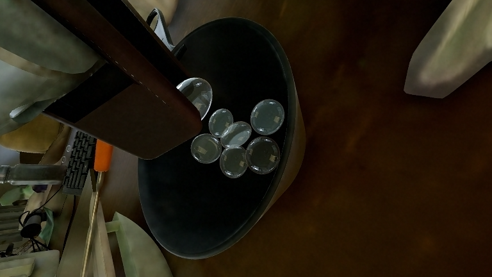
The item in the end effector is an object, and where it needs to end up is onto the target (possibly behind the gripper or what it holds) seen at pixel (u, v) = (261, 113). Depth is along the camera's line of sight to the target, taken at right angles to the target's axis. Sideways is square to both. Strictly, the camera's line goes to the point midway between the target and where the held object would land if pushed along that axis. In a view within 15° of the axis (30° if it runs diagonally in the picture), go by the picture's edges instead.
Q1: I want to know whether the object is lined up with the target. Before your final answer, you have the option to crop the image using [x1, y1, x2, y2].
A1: [160, 40, 310, 190]
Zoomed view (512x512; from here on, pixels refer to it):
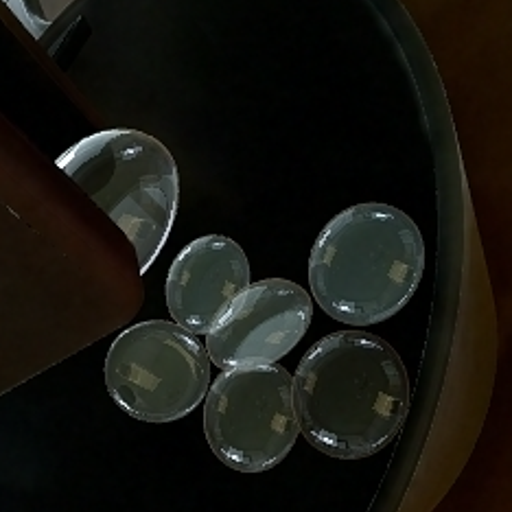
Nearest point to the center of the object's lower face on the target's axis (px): (173, 152)
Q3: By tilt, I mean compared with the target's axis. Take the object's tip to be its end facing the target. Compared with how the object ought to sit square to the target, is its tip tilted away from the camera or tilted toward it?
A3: Toward it
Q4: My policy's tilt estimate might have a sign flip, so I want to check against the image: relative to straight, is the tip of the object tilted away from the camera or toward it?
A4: The tip is tilted toward the camera.
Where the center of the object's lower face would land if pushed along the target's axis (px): (308, 307)
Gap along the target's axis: 33 mm
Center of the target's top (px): (344, 252)
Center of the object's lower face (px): (127, 235)
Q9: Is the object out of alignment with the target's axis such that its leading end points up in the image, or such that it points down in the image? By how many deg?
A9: 9.6 degrees down
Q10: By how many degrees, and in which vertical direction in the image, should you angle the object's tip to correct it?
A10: 9.6° up
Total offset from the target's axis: 10 mm
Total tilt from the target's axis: 10.9 degrees
